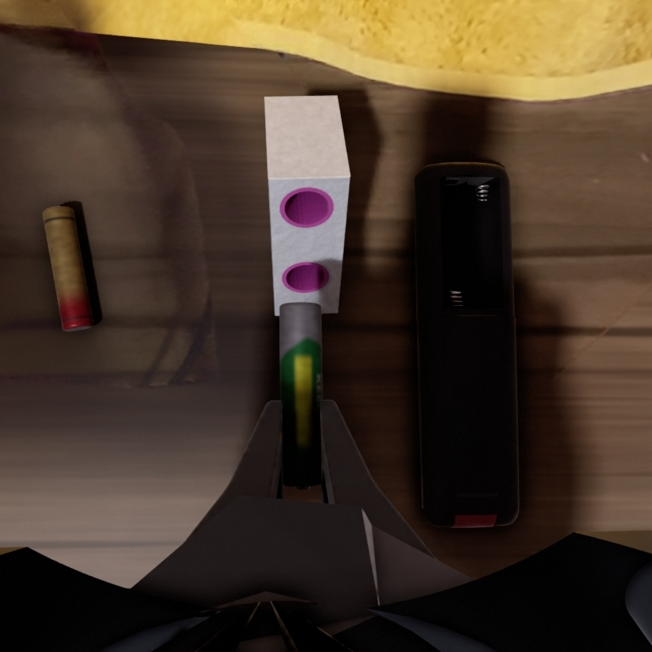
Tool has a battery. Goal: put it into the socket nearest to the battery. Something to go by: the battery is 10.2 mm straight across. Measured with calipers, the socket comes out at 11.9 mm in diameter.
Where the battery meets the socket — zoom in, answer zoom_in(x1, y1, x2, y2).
zoom_in(140, 130, 520, 510)
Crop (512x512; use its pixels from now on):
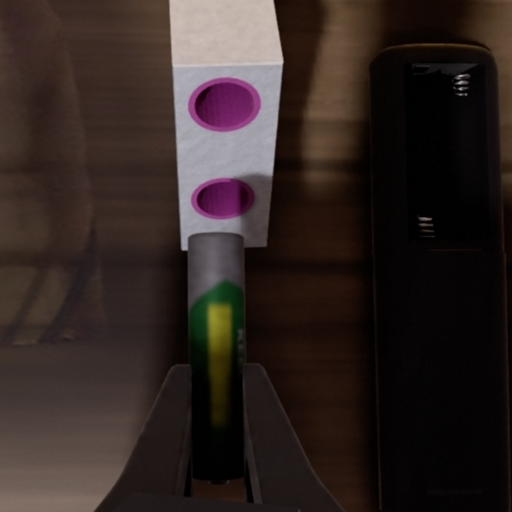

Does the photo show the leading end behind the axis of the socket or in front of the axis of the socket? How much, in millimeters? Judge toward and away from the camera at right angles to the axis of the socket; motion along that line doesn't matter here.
5 mm behind

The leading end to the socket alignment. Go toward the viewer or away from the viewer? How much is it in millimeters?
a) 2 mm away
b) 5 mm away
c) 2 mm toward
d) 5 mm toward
d

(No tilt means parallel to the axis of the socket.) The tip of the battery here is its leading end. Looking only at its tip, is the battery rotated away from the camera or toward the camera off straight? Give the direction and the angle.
Toward the camera, 30.6°

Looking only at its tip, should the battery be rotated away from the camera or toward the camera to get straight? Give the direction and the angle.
Away from the camera, 30.6°

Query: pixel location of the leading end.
(215, 234)

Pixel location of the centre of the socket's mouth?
(224, 105)

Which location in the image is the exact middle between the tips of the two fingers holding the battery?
(217, 387)

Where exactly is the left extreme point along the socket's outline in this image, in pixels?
(194, 108)

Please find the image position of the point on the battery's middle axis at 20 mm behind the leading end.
(217, 344)

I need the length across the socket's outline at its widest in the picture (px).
60

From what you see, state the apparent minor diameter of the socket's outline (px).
45

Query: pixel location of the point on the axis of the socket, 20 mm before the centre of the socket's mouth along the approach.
(231, 181)

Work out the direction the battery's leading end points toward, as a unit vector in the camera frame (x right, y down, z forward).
[-0.02, -1.00, 0.09]

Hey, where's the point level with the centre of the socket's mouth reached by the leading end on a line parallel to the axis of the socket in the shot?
(207, 125)
